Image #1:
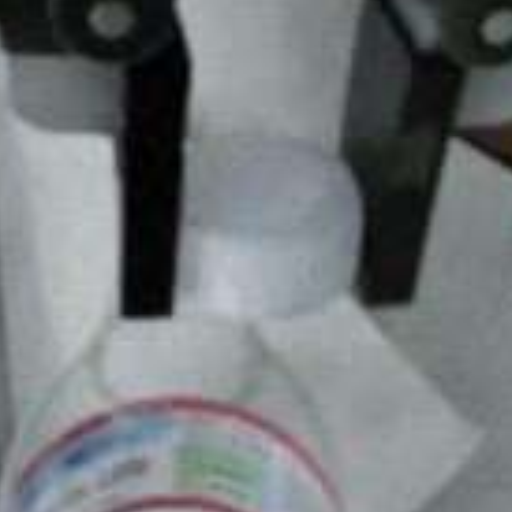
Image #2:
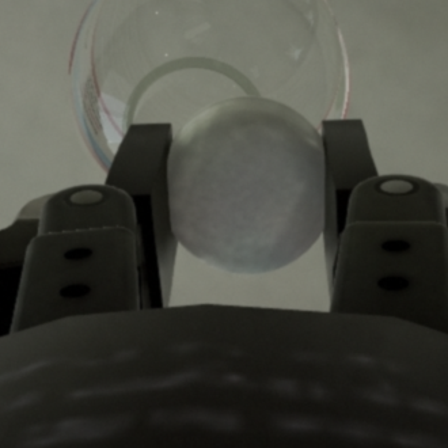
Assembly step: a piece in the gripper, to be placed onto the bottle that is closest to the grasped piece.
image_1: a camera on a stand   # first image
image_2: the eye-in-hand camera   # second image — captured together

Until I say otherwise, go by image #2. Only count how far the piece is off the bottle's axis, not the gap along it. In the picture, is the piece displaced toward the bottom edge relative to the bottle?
Yes

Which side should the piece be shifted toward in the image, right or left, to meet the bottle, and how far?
Left, 10.3 mm

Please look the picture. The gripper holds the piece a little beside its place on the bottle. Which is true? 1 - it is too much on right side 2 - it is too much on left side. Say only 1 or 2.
1
